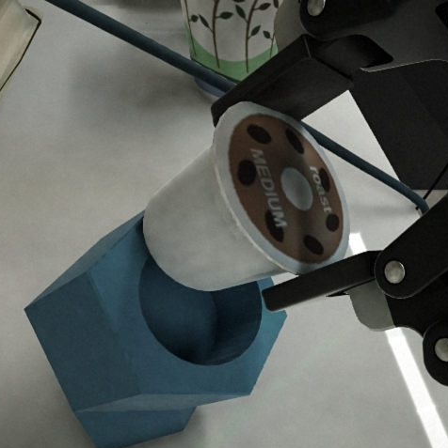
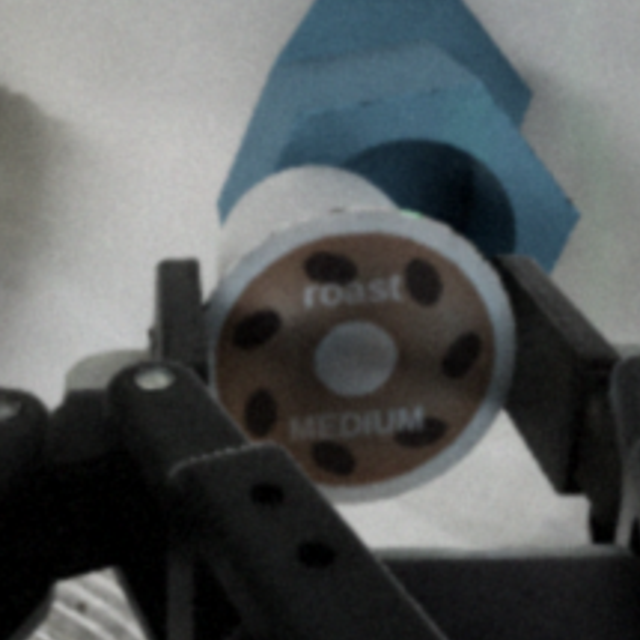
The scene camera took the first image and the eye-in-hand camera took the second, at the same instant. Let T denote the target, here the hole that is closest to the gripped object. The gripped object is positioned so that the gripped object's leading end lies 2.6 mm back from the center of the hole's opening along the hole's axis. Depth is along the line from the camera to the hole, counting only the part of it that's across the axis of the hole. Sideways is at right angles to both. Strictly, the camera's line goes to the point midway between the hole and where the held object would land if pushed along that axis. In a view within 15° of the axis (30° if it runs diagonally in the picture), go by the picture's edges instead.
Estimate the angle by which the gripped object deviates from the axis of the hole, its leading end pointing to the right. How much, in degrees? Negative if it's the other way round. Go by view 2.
-1
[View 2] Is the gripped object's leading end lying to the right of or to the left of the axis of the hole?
Left
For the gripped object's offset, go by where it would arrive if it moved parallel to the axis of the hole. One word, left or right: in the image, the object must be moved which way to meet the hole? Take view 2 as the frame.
right
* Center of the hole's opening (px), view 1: [208, 297]
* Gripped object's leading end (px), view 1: [197, 238]
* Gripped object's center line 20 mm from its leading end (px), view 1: [237, 218]
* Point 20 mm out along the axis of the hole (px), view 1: [248, 281]
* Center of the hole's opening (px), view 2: [405, 246]
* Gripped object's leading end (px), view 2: [309, 253]
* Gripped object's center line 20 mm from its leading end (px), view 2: [327, 297]
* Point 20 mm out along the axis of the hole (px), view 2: [432, 290]
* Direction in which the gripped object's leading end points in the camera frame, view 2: [-0.05, -0.30, 0.95]
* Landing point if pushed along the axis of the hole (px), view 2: [307, 247]
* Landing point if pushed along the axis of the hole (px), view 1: [192, 241]
